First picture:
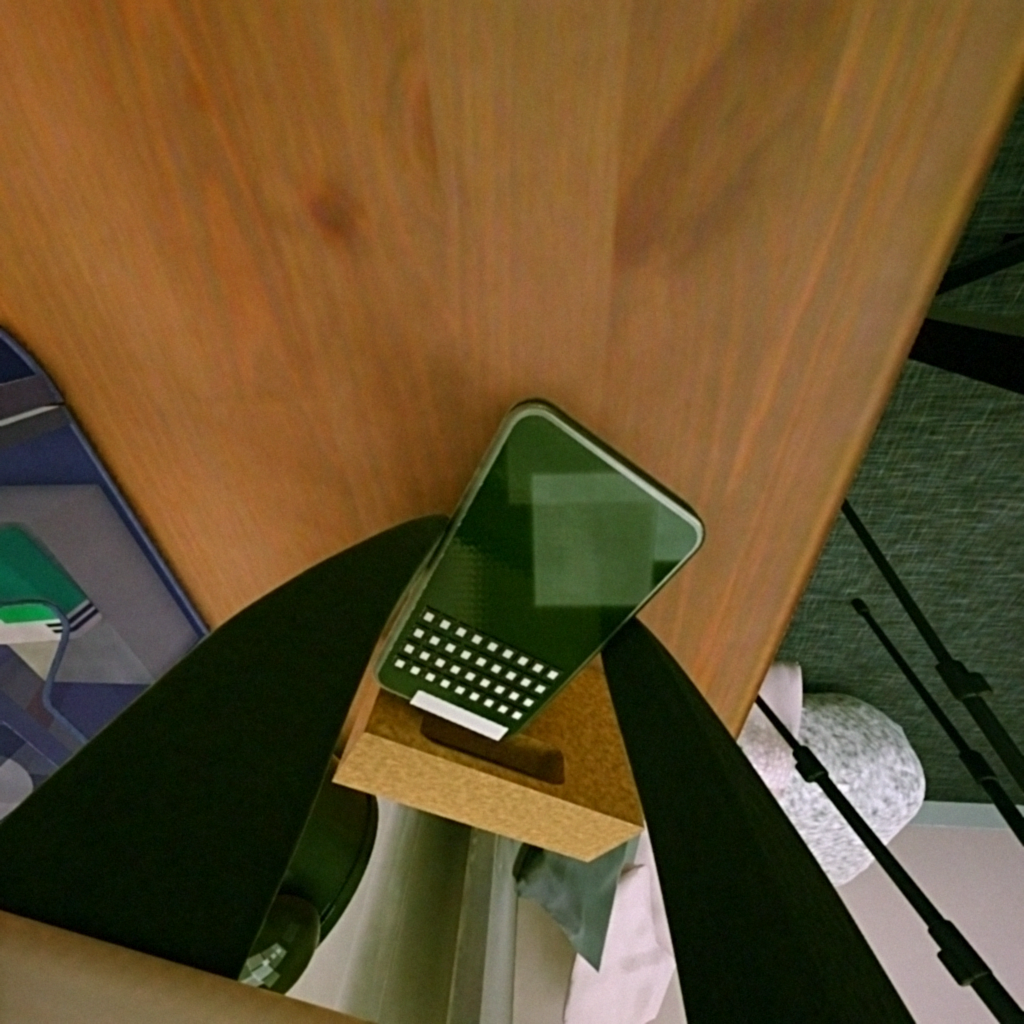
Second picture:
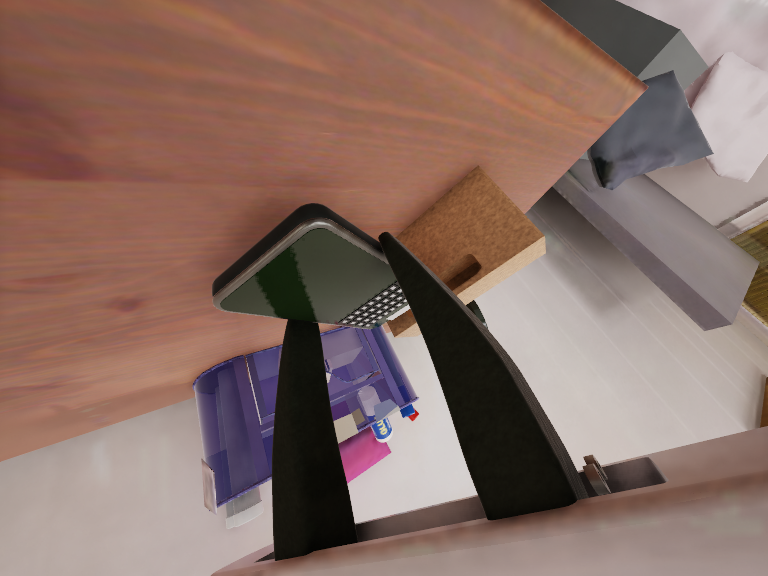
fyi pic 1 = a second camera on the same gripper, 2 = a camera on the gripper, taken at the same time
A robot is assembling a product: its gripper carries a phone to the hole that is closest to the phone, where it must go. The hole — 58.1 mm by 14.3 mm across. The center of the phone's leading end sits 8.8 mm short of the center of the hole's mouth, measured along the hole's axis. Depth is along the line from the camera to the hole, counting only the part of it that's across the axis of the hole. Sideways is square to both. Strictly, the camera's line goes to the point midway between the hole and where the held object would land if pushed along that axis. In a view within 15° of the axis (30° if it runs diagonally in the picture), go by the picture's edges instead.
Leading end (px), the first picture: (444, 703)
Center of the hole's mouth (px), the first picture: (496, 744)
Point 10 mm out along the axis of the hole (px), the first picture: (509, 731)
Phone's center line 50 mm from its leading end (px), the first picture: (512, 604)
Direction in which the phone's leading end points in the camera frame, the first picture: [-0.47, 0.78, 0.41]
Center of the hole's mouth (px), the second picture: (439, 287)
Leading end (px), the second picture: (402, 304)
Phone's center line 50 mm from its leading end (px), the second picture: (352, 289)
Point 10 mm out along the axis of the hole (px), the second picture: (433, 285)
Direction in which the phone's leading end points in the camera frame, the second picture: [0.58, 0.21, 0.78]
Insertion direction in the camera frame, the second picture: [0.54, 0.13, 0.83]
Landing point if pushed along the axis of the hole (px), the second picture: (408, 305)
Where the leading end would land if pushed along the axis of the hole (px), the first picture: (434, 716)

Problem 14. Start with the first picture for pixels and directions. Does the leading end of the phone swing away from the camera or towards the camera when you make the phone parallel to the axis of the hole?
Away

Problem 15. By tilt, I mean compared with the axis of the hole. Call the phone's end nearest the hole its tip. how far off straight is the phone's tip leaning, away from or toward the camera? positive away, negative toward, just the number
-5°

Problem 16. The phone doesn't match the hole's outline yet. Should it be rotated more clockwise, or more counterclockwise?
It should be rotated more counterclockwise.

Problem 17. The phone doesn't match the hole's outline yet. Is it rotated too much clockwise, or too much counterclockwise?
It's rotated too much clockwise.
